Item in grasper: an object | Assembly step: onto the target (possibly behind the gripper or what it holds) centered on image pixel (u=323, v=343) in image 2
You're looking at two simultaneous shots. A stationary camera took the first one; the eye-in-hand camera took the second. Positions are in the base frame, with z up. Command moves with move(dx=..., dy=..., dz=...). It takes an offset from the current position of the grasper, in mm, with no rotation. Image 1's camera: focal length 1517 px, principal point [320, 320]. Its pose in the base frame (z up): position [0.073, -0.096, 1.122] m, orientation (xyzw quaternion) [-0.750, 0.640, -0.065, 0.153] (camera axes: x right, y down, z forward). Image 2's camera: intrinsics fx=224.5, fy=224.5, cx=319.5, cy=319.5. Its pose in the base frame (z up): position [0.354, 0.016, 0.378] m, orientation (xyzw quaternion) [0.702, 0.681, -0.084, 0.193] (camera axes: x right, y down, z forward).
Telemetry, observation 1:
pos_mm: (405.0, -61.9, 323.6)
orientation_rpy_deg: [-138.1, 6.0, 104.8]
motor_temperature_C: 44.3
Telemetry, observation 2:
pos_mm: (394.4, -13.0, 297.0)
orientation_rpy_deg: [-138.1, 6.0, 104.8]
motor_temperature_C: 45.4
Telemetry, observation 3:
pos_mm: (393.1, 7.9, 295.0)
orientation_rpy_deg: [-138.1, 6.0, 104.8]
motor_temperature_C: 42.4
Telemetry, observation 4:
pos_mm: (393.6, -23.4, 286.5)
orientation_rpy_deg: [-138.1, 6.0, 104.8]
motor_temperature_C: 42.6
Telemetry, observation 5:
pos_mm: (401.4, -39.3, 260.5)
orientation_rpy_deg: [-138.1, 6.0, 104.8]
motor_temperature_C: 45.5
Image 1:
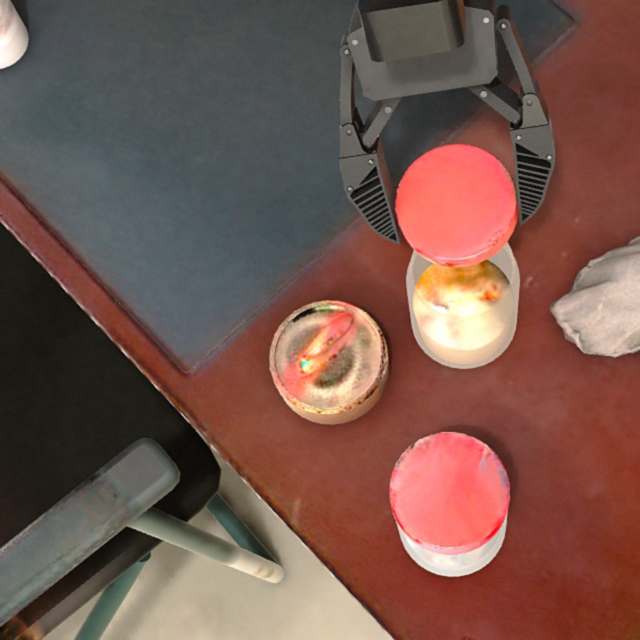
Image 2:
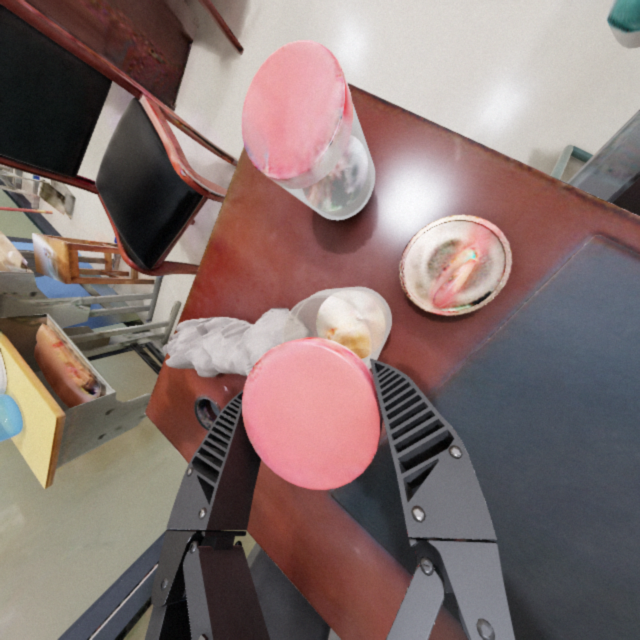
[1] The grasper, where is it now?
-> (401.4, -39.3, 260.5)
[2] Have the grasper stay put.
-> move(dx=0.0, dy=0.0, dz=0.0)
